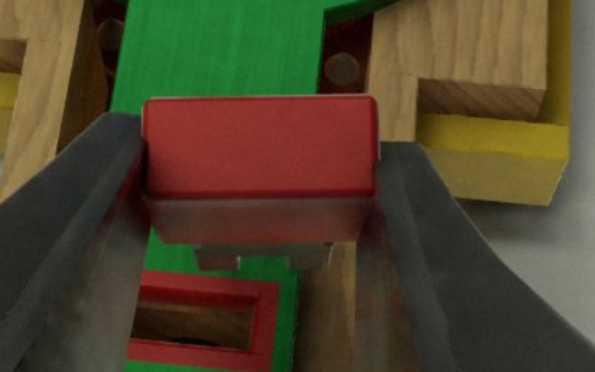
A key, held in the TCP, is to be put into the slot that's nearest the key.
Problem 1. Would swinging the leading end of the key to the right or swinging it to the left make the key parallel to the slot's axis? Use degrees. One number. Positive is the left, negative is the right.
1
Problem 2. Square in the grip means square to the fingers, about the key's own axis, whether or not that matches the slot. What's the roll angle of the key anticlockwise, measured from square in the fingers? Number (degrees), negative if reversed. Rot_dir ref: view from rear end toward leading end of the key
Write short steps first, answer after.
Across its leading end, its midline runs from (205, 257) to (320, 255)
Square in the fingers, that would run from (206, 250) to (320, 262)
So it's rolled about 7° anticlockwise
Answer: 7
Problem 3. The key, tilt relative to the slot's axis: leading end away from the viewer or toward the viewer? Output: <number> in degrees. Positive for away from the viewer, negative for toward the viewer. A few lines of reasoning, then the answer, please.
If it were straight, the key would be seen about 20° from end-on
It's seen about 11° from end-on
Its rear end leans 20 - 11 = 9° toward the viewer, so its leading end points away from the viewer
Answer: 9
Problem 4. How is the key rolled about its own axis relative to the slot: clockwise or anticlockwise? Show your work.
Across its leading end, its midline runs from (205, 257) to (320, 255)
Matched to the slot, that would run from (206, 250) to (320, 262)
So it's rolled about 7° anticlockwise
Answer: Anticlockwise
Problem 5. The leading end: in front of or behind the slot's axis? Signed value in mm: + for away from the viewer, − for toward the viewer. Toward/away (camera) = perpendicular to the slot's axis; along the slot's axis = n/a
5.2
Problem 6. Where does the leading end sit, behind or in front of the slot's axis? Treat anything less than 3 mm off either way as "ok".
Behind
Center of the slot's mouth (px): (184, 318)
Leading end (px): (263, 256)
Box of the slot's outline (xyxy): [112, 287, 256, 350]
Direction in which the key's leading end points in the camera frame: [0.00, 0.32, 0.95]
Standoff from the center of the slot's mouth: 6.1 mm
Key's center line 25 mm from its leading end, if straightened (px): (263, 177)
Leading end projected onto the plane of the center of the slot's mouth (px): (263, 272)
